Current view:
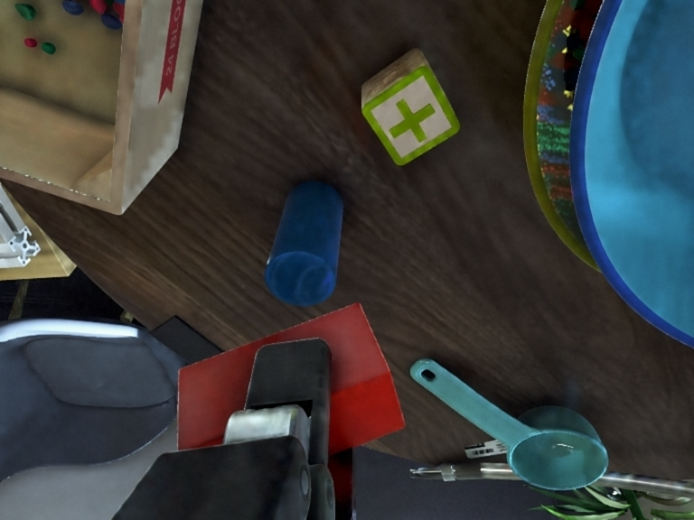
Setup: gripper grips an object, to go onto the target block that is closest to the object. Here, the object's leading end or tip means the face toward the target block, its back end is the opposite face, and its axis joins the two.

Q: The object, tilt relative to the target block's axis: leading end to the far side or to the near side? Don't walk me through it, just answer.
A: far side
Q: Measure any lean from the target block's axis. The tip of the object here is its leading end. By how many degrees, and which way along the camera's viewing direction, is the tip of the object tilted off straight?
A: 4° away from the camera
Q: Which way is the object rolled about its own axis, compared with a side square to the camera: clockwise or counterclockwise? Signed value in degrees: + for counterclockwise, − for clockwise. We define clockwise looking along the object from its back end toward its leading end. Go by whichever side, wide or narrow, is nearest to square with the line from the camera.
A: +10
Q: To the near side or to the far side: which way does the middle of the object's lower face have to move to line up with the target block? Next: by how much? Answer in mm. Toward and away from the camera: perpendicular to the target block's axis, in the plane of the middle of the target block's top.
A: 0.2 mm to the far side
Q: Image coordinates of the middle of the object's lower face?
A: [284, 362]
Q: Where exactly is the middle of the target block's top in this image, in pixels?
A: [300, 280]
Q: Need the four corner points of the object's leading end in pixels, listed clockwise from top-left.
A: [178, 368], [358, 300], [376, 357], [216, 419]
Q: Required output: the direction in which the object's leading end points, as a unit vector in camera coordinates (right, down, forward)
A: [-0.27, -0.57, 0.78]
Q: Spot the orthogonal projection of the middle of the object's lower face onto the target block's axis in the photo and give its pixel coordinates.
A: [284, 362]
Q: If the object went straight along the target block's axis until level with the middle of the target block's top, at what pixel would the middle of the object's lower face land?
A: [300, 279]
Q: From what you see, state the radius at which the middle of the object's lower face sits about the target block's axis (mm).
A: 0.2
